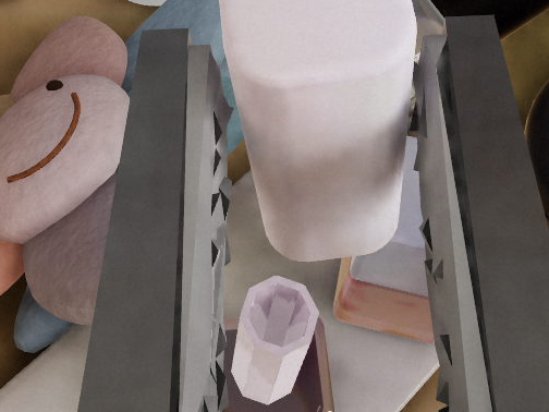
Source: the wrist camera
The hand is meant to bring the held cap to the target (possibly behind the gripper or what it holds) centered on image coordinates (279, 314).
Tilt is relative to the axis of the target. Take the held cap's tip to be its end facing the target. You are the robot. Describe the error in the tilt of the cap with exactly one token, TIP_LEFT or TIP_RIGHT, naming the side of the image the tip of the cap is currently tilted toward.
TIP_RIGHT
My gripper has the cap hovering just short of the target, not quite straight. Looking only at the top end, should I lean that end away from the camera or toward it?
Away from the camera.
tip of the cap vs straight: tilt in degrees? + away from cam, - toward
+3°
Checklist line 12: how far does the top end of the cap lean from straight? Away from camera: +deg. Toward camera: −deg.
-3°
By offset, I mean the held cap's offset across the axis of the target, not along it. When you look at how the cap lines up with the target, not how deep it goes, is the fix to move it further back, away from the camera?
Yes
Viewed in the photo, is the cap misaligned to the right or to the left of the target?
Right
